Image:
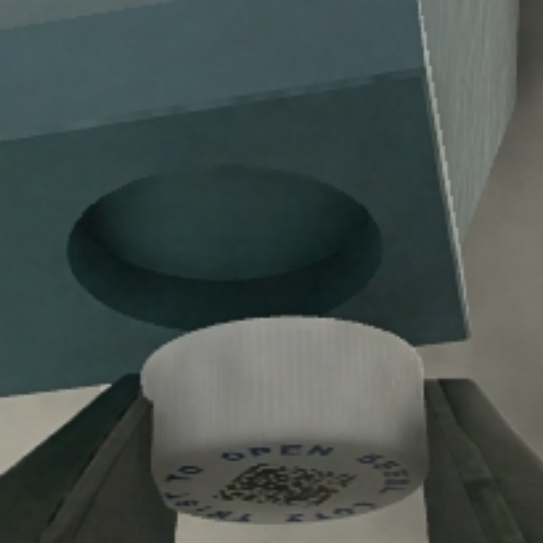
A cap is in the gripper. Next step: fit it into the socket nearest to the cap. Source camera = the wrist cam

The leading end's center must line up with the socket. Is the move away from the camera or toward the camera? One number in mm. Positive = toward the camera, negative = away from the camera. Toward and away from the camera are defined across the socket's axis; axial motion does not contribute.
3
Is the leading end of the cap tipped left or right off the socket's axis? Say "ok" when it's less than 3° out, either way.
ok
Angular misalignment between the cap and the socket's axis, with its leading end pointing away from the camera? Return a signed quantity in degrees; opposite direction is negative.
-4
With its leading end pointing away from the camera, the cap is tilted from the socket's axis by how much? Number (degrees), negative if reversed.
-4
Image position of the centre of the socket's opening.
(225, 257)
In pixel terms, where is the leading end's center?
(281, 375)
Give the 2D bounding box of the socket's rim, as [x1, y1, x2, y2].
[67, 165, 382, 332]
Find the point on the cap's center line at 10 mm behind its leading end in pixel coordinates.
(285, 463)
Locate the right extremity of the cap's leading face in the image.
(421, 371)
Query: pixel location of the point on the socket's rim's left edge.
(67, 261)
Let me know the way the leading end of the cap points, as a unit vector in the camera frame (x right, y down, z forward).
[-0.03, -0.90, 0.44]
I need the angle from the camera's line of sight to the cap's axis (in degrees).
68°
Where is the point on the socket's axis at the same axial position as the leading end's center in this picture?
(227, 362)
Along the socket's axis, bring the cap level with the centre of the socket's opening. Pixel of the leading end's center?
(277, 271)
